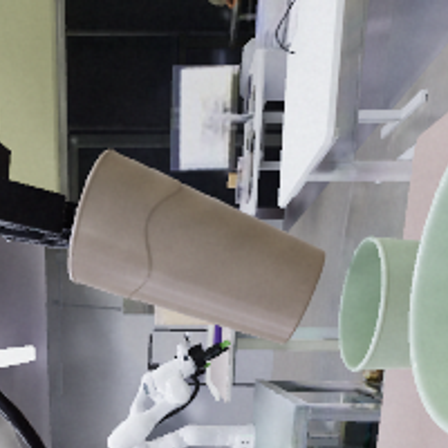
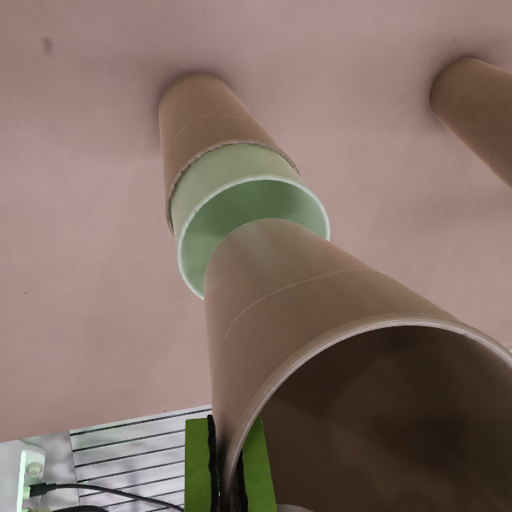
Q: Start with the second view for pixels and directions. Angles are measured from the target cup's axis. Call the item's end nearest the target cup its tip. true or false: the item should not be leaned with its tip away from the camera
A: true
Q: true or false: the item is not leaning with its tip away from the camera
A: false
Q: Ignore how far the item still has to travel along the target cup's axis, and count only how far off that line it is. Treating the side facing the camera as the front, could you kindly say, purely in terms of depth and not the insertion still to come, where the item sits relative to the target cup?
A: In front of it
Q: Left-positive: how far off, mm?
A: 1.2 mm
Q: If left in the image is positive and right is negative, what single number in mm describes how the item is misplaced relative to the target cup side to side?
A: +1.2 mm
